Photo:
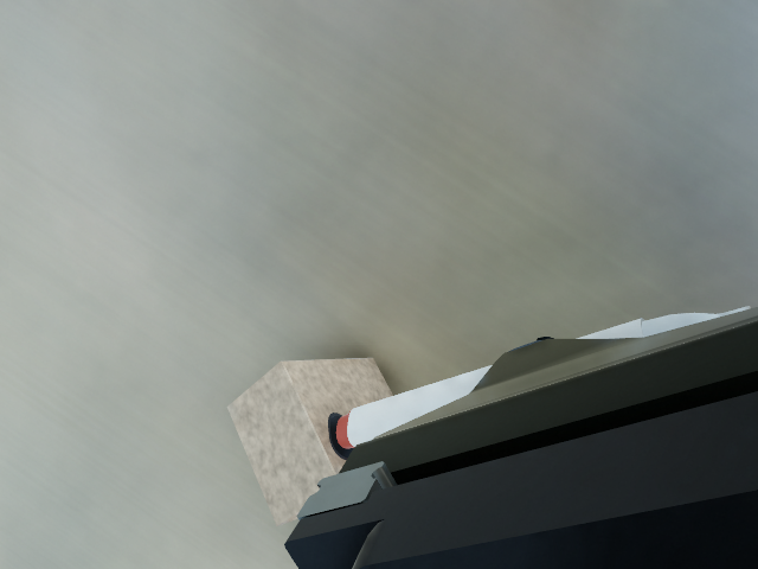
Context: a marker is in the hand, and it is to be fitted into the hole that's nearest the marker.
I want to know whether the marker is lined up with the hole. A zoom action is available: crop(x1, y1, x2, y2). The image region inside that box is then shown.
crop(240, 260, 480, 500)
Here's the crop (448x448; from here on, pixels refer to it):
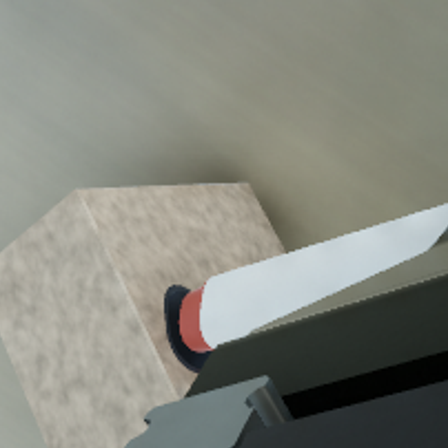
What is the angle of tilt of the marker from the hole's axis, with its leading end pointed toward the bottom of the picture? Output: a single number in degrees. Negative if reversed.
-15
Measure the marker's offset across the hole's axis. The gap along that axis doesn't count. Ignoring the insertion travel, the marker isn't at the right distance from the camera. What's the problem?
It's too close to the camera.
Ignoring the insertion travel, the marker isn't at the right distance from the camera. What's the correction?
Move it farther from the camera.
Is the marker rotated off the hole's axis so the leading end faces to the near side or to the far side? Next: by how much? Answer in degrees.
far side, 9°
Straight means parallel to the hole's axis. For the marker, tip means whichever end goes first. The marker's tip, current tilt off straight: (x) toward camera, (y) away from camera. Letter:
y
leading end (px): (196, 323)
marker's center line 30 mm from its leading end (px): (341, 282)
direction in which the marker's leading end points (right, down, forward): [-0.76, 0.34, 0.55]
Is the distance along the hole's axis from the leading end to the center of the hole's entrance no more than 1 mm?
no
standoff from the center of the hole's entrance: 5.1 mm
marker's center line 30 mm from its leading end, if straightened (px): (328, 228)
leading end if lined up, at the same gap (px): (217, 317)
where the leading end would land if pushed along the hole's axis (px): (175, 338)
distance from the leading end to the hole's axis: 6.3 mm
